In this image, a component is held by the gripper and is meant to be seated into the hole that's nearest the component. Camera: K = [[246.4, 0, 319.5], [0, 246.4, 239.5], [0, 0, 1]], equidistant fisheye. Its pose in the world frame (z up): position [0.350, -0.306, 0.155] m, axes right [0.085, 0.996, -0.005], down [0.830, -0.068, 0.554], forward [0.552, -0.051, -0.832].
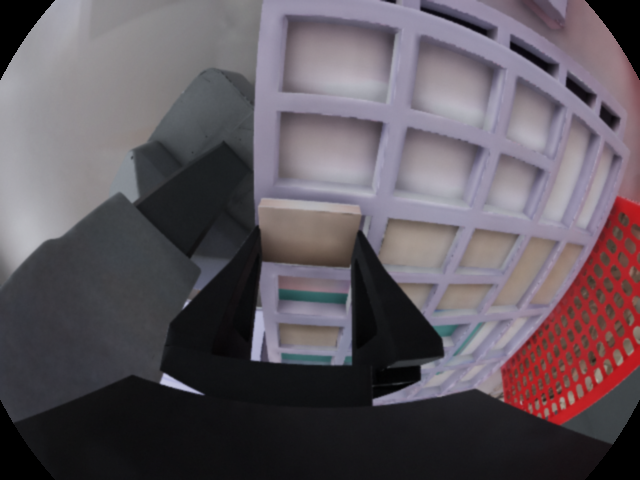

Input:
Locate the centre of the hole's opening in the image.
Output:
(320, 241)

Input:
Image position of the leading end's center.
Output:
(308, 229)

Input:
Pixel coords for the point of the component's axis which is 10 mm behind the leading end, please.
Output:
(307, 240)

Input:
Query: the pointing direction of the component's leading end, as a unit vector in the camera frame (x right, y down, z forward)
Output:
[0.00, -0.61, 0.79]

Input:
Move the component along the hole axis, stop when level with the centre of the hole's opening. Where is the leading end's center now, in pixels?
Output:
(308, 226)

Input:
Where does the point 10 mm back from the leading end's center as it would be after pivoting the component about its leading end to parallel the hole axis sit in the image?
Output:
(307, 239)

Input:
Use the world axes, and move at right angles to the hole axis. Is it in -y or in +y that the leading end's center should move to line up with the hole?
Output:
+y

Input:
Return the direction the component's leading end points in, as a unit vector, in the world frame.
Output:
[-0.07, 0.01, -1.00]

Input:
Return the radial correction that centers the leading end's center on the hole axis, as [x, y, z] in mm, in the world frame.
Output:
[11.5, 5.6, 0.0]

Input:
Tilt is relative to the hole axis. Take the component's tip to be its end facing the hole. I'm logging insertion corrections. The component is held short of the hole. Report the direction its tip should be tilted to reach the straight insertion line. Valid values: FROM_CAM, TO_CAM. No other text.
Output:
FROM_CAM

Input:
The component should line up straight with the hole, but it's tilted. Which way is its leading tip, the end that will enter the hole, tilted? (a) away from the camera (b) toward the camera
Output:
b

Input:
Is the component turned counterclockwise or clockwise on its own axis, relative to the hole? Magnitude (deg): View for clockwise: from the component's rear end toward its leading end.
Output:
0°

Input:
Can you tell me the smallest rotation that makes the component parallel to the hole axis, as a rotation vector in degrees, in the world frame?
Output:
[0, -4, 0]

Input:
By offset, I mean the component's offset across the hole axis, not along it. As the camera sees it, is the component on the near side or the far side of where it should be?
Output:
the near side

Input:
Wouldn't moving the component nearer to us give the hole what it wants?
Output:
No

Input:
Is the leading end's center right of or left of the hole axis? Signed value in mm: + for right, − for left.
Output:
-7.1

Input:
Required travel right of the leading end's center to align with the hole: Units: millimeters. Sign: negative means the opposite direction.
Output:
7.1
